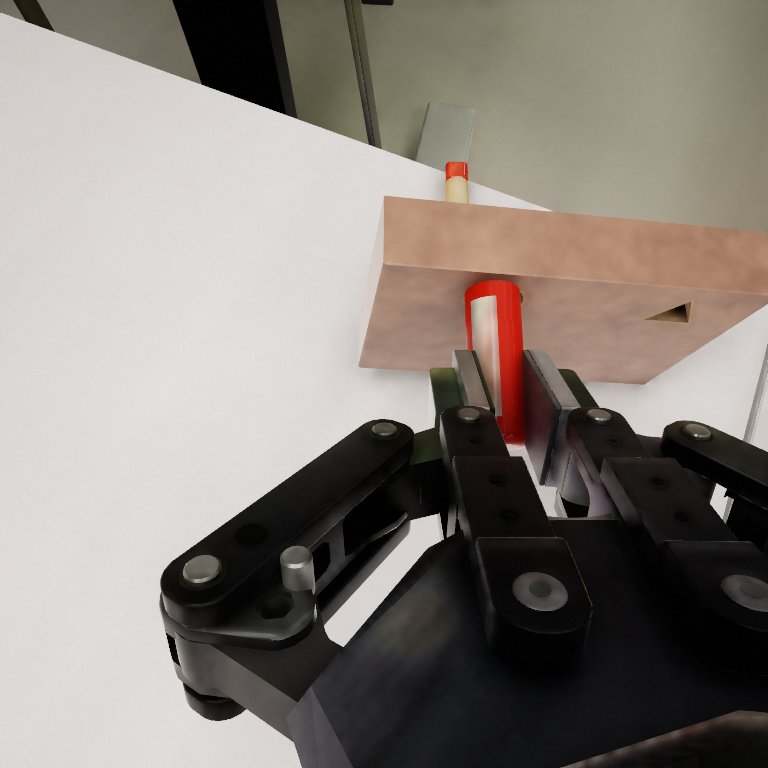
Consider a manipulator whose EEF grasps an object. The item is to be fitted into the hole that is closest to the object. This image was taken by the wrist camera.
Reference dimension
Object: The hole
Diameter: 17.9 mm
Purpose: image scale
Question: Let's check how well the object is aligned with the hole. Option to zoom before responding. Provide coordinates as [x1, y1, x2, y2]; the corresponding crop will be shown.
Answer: [350, 210, 640, 500]
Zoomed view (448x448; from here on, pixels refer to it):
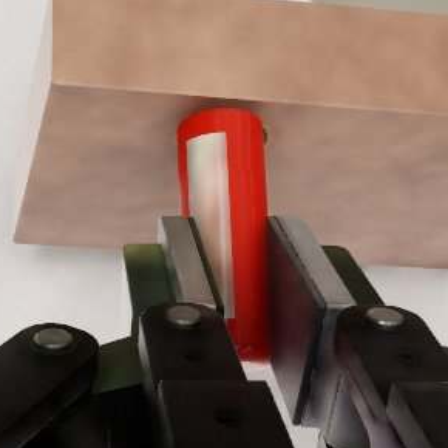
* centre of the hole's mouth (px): (221, 140)
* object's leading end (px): (219, 126)
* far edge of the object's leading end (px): (220, 144)
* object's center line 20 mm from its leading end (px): (224, 225)
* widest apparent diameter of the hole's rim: 91 px
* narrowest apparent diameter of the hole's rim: 43 px
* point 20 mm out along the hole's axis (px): (227, 232)
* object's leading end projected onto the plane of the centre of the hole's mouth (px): (218, 119)
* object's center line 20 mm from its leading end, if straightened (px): (225, 222)

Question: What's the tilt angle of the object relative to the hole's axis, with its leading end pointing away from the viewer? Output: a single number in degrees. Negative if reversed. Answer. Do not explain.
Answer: -4

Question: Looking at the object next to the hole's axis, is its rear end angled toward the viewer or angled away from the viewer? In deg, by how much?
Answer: 4° away

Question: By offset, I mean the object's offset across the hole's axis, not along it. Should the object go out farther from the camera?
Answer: Yes

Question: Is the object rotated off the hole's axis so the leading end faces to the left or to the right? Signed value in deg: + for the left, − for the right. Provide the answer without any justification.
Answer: -1

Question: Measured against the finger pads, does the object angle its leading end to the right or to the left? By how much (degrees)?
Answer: 0°
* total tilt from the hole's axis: 4°
